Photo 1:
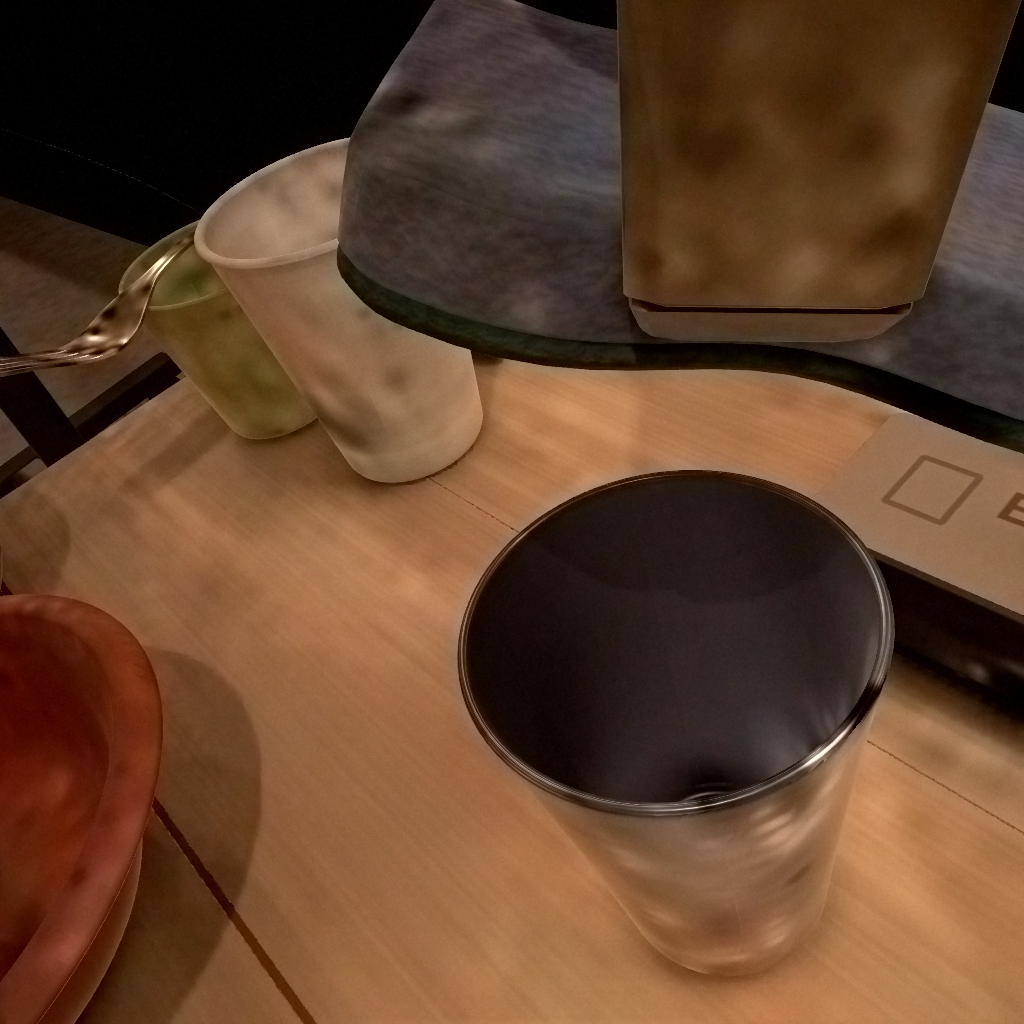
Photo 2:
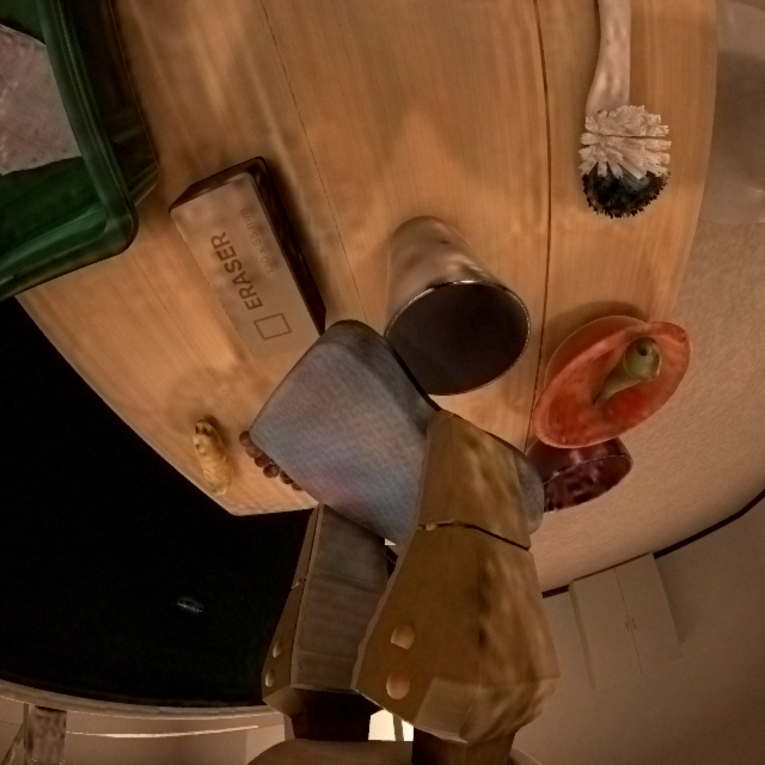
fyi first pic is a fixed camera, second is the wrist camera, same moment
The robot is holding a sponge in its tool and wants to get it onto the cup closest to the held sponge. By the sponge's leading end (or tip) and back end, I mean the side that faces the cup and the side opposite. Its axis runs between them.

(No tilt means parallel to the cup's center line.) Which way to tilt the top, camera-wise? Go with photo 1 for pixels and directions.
Away from the camera.
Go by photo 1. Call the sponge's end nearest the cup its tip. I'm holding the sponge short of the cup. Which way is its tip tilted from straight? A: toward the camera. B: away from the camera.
B
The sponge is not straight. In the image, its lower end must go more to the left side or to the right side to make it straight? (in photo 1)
right
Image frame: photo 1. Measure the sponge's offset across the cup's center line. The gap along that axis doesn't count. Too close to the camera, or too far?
Too far.
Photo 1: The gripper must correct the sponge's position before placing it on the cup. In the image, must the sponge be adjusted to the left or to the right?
To the left
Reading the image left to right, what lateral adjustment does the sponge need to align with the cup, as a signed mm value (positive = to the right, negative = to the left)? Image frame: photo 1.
-20.1 mm
